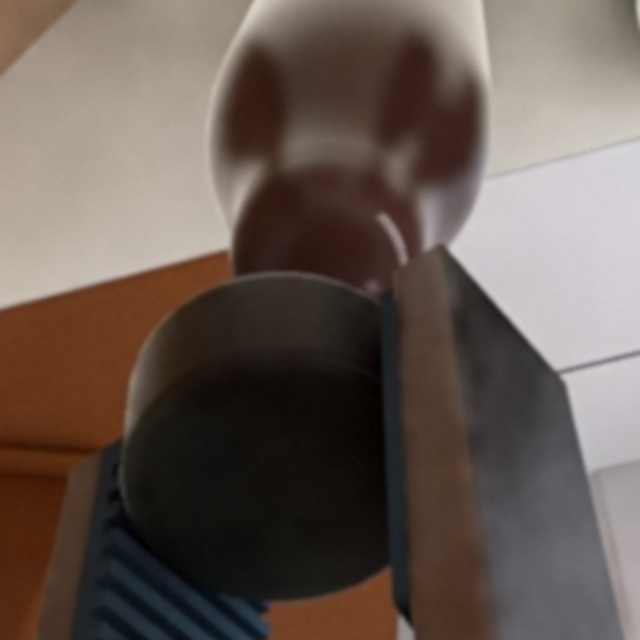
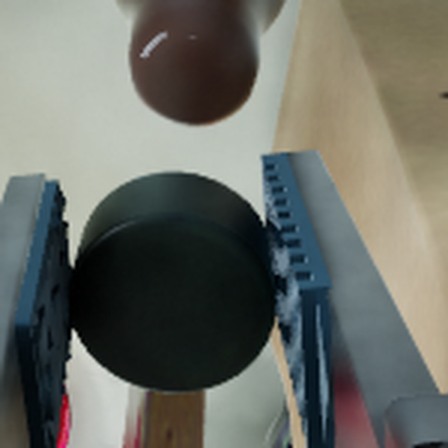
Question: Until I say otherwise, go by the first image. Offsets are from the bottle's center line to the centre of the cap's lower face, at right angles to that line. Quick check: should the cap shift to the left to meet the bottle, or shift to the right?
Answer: It should shift to the right.
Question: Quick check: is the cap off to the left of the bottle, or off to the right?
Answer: It's off to the left.
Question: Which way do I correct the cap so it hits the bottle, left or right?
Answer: right
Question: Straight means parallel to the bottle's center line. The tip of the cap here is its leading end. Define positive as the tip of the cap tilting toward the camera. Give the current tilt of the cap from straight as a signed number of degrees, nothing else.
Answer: 8
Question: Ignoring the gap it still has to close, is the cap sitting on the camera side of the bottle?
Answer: Yes
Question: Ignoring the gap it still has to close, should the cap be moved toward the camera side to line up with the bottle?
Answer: No
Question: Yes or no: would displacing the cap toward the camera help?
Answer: No
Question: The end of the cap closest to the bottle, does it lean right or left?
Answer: It leans left.
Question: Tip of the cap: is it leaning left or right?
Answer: Left.
